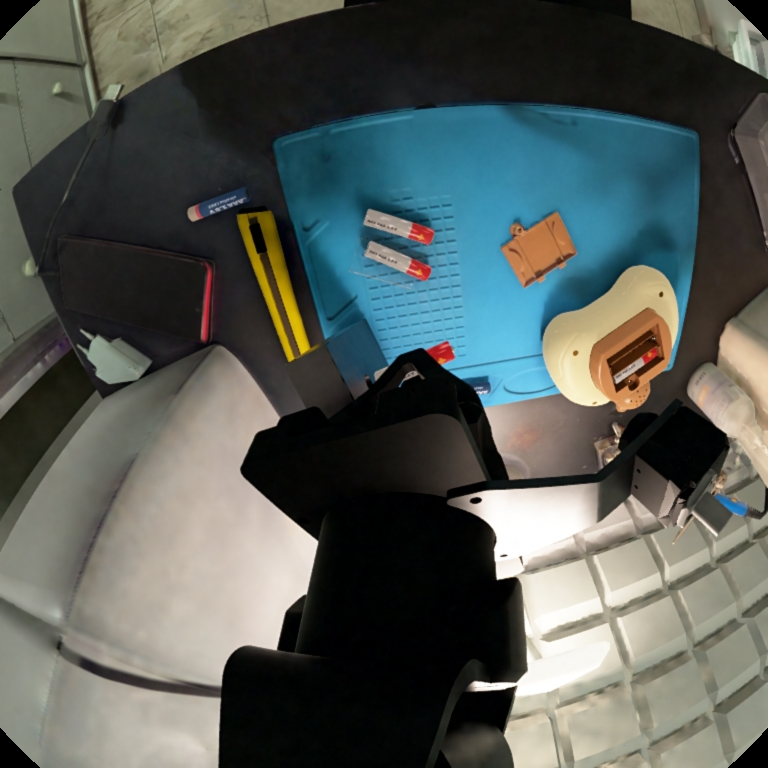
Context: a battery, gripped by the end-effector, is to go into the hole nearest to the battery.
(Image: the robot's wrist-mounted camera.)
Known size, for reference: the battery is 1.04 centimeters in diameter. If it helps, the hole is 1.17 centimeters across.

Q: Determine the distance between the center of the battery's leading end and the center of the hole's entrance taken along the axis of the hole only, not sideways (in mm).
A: 3.1
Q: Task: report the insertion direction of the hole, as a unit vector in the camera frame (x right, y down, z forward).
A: [-0.89, 0.39, 0.23]
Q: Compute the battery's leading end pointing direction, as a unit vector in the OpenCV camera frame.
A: [-0.90, 0.39, 0.22]
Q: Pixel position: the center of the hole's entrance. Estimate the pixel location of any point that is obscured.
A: (370, 384)
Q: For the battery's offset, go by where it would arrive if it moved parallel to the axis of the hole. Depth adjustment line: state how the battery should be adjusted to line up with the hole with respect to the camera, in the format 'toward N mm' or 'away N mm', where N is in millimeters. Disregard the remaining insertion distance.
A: toward 6.9 mm
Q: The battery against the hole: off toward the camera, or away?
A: away
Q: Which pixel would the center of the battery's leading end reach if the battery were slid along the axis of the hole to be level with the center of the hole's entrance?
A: (373, 383)
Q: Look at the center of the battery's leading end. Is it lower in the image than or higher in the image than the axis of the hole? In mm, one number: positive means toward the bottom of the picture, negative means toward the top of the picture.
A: 0.0
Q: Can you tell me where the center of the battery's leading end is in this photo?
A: (378, 381)
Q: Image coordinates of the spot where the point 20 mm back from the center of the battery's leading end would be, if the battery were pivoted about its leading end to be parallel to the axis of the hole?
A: (411, 366)
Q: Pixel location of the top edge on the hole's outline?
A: (365, 374)
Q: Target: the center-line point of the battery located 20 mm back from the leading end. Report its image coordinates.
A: (411, 366)
